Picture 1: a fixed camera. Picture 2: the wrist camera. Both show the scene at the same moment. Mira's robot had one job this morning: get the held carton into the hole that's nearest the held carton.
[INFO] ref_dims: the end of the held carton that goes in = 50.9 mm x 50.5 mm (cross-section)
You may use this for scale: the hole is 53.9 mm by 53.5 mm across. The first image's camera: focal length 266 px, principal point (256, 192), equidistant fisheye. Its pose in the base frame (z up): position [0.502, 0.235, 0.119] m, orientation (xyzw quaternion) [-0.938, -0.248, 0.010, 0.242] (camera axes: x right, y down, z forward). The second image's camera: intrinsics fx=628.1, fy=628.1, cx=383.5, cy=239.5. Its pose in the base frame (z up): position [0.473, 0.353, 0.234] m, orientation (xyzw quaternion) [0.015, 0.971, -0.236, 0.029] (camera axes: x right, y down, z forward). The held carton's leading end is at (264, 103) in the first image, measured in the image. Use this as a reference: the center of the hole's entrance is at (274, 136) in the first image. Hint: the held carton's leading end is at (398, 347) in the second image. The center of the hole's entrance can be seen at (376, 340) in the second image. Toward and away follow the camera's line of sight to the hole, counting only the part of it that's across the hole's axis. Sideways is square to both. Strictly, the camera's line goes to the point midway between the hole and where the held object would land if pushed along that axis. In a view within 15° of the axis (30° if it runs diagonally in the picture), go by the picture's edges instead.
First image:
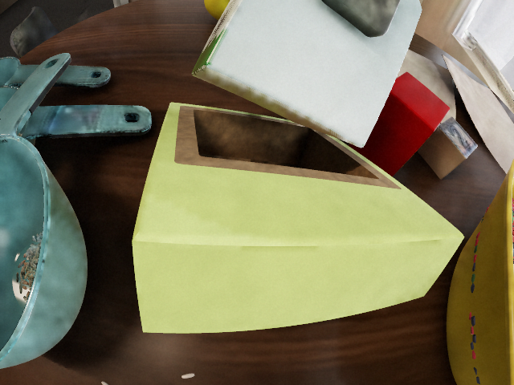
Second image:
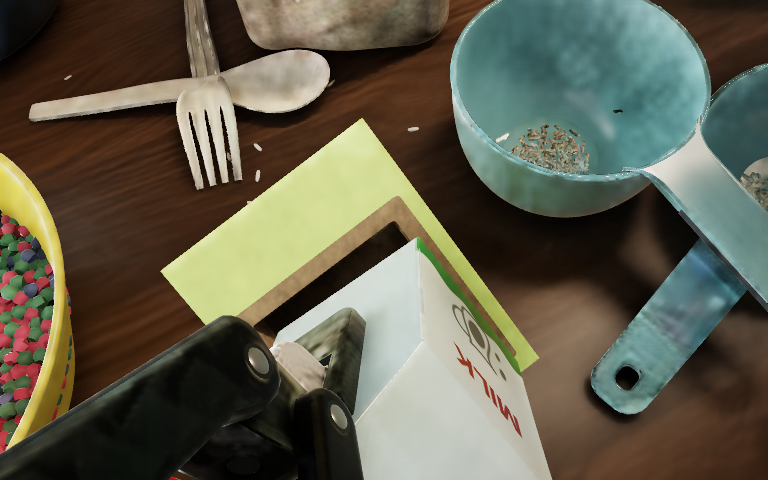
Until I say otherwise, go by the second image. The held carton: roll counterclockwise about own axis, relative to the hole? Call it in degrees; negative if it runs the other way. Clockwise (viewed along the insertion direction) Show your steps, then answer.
Across its leading end, its midline runs from (331, 390) to (471, 300)
Matched to the hole, that would run from (330, 389) to (472, 301)
So it's rolled about 1° counterclockwise
Final answer: 1
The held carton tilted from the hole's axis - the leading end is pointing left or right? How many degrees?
12 deg right
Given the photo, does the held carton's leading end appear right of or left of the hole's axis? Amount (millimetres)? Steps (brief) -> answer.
Leading end at (398, 347), hole at (376, 340)
Gap along the axis ≈ 10.2 mm
Pushed straight in, it lands at (394, 337)
Its miss has a component of 18.4 px right
Scale that way ≈ 3.26 px/mm
Offset = 18.4 / 3.26 = 5.6 mm
Final answer: 5.6 mm right
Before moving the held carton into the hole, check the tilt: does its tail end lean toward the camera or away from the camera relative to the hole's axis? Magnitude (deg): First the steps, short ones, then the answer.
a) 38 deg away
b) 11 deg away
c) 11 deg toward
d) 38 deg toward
Leading end at (398, 347)
50 mm back along its center line: (398, 468)
If it were straight, that would be at (428, 416)
The difference has a component of 41.6 px away from the camera
At about 4.37 px/mm, that's 41.6 / 4.37 = 9.5 mm
Its tail end leans asin(9.5 / 50) = 11° that way, so its leading end points toward the camera
Final answer: b
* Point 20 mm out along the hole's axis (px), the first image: (288, 79)
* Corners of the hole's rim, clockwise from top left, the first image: (193, 109), (310, 128), (380, 179), (198, 156)
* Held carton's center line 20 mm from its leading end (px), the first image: (289, 52)
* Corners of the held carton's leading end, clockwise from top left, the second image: (277, 331), (418, 234), (519, 362), (381, 444)
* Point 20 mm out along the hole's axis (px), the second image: (382, 361)
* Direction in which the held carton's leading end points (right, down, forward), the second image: [0.02, -0.37, 0.93]
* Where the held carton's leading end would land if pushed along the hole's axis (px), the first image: (258, 132)
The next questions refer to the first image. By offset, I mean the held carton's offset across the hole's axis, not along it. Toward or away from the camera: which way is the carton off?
Away from the camera
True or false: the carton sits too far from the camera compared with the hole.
True
